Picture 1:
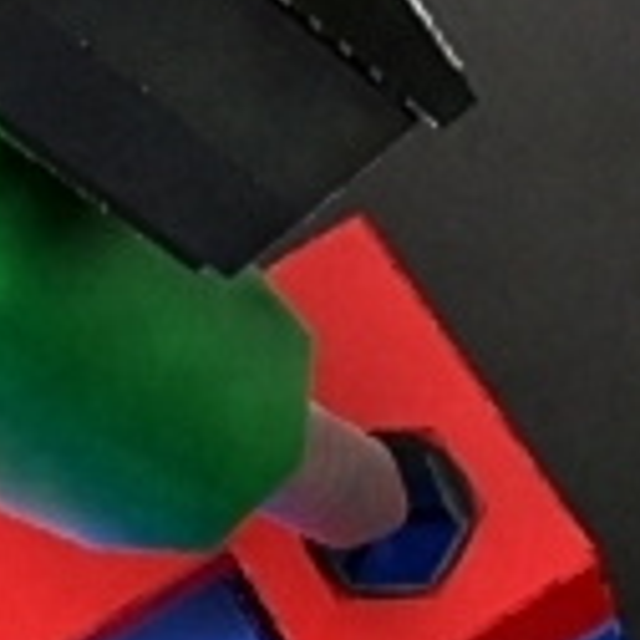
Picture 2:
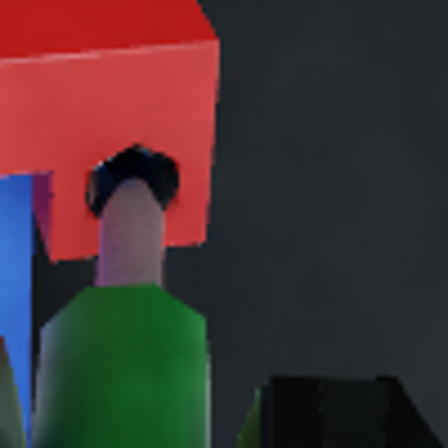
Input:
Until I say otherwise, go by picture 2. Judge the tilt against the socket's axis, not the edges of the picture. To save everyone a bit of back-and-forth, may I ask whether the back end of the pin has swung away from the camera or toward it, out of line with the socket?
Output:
Toward

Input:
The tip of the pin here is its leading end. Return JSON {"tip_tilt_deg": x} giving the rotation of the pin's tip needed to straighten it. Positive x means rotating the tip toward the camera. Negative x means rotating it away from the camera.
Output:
{"tip_tilt_deg": 6}

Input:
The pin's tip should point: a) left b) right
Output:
a

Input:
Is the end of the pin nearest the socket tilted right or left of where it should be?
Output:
right
